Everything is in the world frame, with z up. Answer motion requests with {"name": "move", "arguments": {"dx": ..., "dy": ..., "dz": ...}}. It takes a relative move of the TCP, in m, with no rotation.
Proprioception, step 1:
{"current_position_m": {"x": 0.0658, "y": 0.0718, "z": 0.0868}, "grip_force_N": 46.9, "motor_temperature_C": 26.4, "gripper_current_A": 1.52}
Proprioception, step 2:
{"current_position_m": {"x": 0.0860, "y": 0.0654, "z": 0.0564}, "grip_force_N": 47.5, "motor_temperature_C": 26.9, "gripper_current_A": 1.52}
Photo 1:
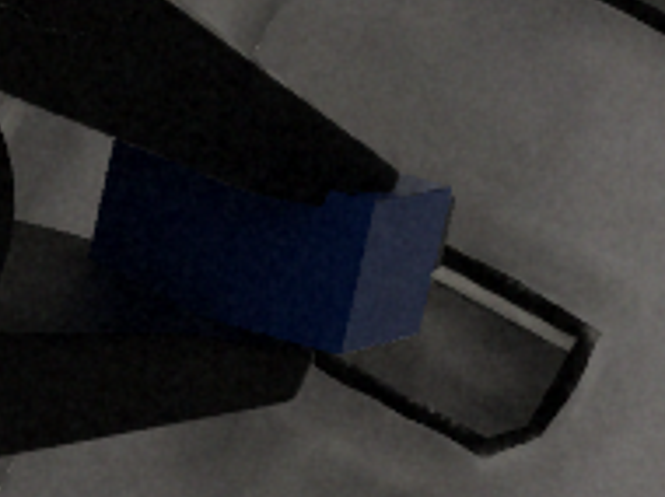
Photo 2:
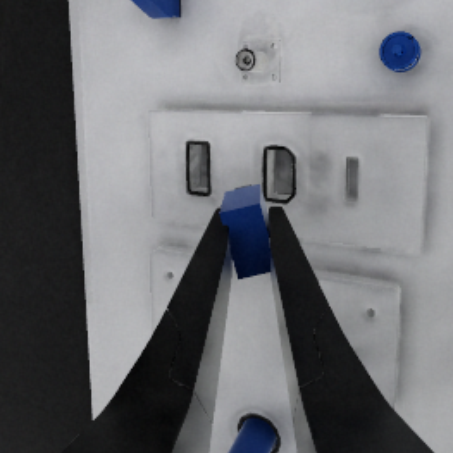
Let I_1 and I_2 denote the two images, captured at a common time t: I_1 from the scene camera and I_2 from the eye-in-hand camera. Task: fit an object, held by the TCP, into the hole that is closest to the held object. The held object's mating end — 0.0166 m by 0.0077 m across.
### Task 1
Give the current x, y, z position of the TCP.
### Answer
{"x": 0.0860, "y": 0.0654, "z": 0.0564}

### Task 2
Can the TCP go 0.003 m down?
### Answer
{"name": "move", "arguments": {"dx": 0.0000, "dy": 0.0000, "dz": -0.0030}}

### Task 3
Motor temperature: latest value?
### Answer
26.9 C

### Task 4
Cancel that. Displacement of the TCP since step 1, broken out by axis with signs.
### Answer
{"x": 0.0202, "y": -0.0064, "z": -0.0304}
